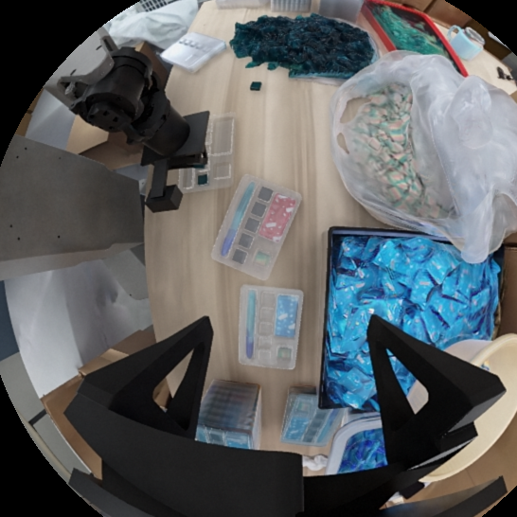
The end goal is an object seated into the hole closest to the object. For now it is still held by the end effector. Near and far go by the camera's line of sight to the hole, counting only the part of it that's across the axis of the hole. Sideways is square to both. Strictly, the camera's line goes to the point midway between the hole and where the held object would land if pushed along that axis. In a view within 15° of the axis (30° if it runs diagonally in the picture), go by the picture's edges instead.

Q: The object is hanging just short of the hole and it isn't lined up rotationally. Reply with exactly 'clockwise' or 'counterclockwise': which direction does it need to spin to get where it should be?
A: counterclockwise
